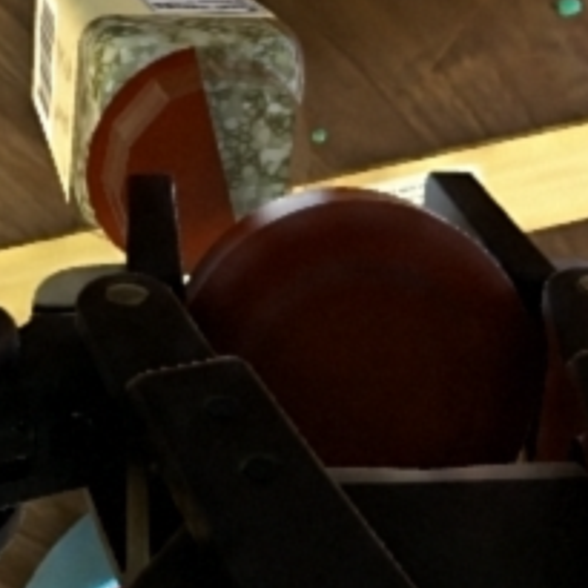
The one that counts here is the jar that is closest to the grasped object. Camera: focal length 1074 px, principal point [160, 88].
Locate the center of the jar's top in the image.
[227, 183]

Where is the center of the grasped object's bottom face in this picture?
[337, 355]

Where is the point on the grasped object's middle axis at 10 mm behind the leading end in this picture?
[353, 380]

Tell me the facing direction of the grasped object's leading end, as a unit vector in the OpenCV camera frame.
[-0.04, -0.06, 1.00]

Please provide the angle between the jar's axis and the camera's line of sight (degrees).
28.2 degrees

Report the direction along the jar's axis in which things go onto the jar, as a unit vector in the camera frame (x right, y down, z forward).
[-0.22, -0.30, 0.93]

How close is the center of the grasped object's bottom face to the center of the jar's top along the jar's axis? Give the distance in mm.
43.4 mm

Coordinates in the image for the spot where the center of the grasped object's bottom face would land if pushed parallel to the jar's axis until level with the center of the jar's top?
[239, 218]

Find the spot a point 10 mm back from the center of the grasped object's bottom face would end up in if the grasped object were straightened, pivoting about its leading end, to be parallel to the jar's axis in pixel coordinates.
[368, 398]

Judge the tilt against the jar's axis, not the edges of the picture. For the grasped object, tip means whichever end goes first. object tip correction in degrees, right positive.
-10.3

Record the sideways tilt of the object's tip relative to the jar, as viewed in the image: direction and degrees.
Right, 10.3°

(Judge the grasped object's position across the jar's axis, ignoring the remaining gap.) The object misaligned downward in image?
Yes

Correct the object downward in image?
No

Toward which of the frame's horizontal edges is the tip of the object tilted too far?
Toward the bottom edge

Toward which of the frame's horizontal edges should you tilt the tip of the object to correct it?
Toward the top edge

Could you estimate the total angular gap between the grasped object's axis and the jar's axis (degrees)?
18.1 degrees
